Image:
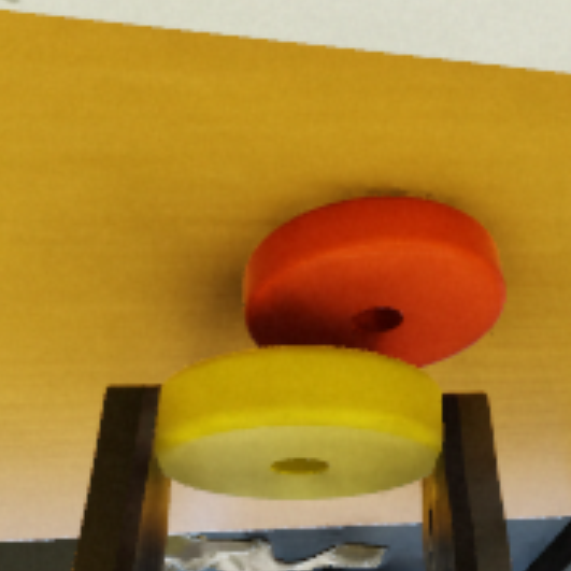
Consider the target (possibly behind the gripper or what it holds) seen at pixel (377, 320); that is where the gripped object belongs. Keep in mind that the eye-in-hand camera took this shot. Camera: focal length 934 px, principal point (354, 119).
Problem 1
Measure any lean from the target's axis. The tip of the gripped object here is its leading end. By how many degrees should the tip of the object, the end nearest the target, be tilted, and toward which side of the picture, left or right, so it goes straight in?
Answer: 4° to the left
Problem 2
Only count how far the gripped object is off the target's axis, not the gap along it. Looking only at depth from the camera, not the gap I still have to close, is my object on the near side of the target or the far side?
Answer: It's on the near side.
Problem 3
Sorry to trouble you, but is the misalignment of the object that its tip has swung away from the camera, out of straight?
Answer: No
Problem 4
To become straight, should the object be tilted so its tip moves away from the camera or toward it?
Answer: It should be tilted so its tip moves away from the camera.
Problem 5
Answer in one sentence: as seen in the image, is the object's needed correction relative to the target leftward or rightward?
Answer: Its needed correction is rightward.
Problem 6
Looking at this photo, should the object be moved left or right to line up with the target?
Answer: It should be moved right.
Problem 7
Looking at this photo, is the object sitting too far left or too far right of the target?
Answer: It's sitting too far left.
